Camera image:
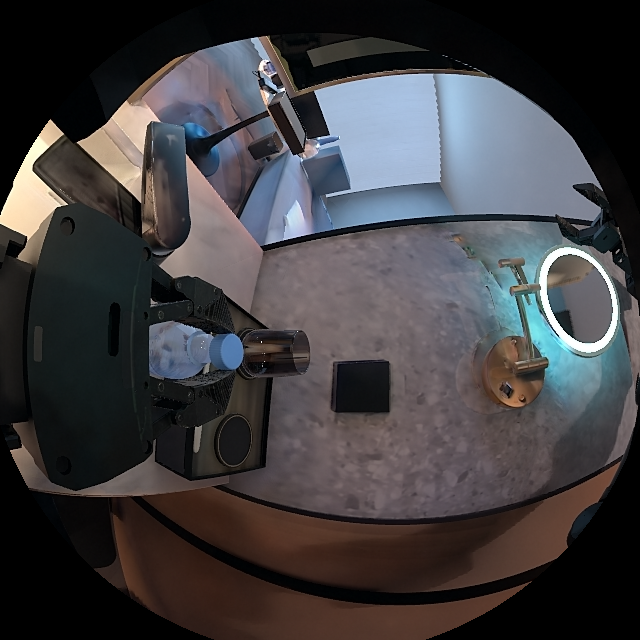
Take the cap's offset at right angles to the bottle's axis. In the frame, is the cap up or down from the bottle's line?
It's down from the line in the frame.
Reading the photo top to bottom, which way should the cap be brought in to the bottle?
Toward the top
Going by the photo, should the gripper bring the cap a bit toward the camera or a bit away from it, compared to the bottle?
A bit toward the camera, 5 mm.
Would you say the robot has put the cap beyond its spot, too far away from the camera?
Yes
